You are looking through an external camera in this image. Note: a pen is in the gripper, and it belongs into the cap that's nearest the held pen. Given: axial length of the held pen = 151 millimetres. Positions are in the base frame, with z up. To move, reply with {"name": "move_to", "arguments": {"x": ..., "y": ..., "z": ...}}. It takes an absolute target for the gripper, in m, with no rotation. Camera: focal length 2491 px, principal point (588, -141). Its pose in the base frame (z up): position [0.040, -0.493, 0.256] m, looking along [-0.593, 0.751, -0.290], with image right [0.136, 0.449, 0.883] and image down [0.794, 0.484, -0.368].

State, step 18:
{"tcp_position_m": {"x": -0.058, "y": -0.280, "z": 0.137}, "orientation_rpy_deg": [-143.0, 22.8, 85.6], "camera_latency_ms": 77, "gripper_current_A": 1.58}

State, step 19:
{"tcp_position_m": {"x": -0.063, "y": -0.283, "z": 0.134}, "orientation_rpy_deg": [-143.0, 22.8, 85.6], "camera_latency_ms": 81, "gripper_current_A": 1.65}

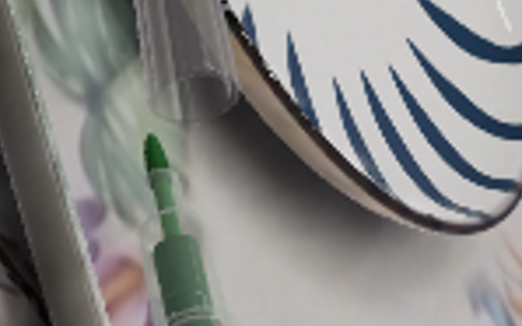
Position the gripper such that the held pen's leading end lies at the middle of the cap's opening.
{"name": "move_to", "arguments": {"x": -0.067, "y": -0.281, "z": 0.139}}
